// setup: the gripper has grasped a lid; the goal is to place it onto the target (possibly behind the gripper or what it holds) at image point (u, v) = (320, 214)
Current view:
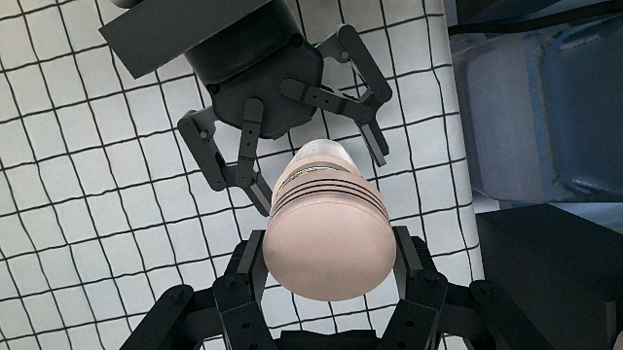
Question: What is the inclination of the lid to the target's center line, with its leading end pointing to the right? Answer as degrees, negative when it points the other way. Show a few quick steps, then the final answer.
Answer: Leading end at (328, 221)
20 mm back along its center line: (328, 246)
If it were straight, that would be at (329, 233)
The difference has a component of 0.2 px to the left
At about 2.08 px/mm, that's 0.2 / 2.08 = 0.1 mm
Its back end leans asin(0.1 / 20) = 0° that way
So: 0
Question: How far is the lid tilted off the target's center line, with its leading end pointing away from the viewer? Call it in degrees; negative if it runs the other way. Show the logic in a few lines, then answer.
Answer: Leading end at (328, 221)
20 mm back along its center line: (328, 246)
If it were straight, that would be at (329, 233)
The difference has a component of 13.1 px away from the viewer
At about 1.98 px/mm, that's 13.1 / 1.98 = 6.6 mm
Its back end leans asin(6.6 / 20) = 19° that way, so its leading end points toward the viewer
So: -19
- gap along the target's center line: 13.1 mm
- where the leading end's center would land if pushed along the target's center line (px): (328, 214)
